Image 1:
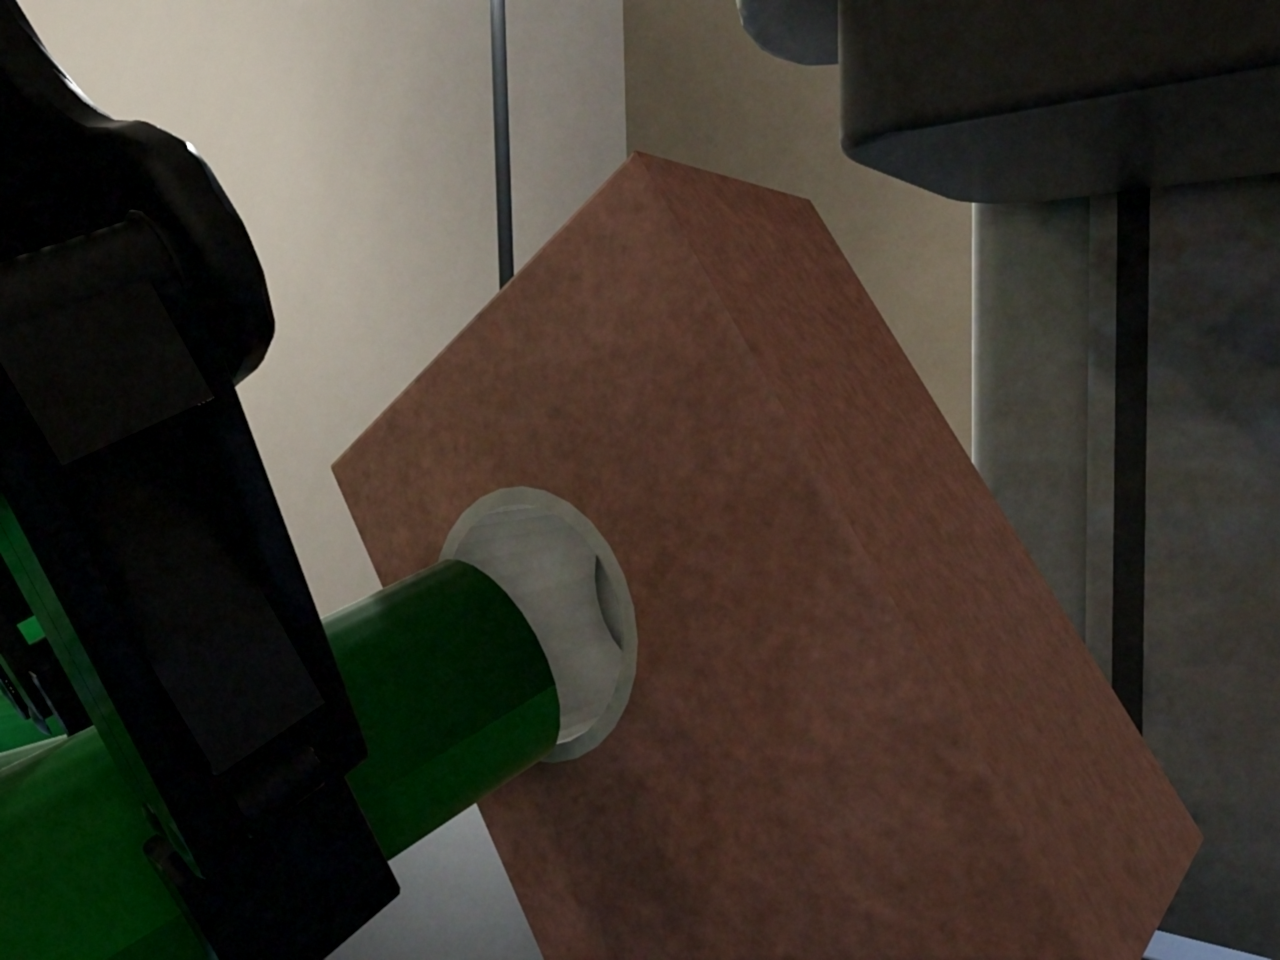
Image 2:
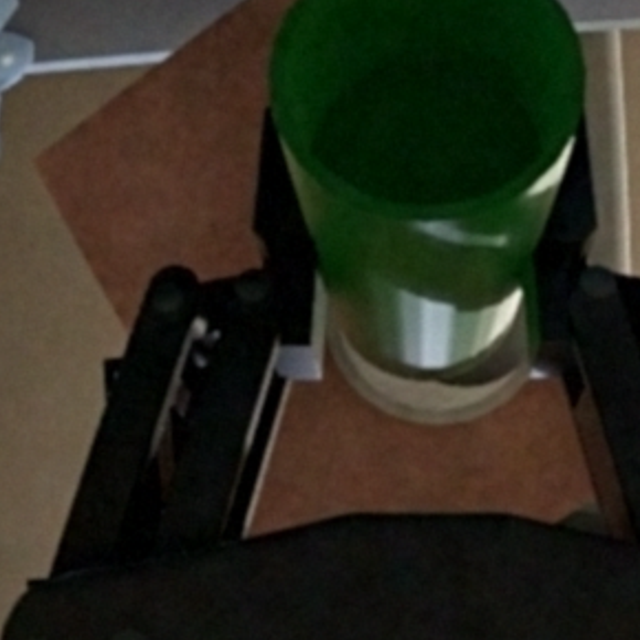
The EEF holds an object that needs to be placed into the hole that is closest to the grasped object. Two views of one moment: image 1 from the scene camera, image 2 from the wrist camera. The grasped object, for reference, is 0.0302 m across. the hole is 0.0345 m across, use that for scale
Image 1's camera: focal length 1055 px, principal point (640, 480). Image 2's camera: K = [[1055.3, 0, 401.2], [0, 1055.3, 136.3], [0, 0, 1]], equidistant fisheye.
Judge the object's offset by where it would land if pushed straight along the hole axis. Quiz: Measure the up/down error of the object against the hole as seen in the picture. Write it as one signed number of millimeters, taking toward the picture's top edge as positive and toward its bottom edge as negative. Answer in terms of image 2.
+3.5 mm

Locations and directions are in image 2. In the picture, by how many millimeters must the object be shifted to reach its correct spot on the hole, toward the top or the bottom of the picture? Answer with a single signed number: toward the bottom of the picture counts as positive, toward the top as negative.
+3.5 mm

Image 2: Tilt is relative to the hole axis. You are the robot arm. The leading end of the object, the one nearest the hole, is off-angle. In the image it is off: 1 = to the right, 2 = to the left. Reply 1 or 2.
2

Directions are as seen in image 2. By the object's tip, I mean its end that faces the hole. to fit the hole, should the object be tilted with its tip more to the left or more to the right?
right

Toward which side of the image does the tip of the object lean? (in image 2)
Left

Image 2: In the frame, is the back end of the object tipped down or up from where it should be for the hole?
up
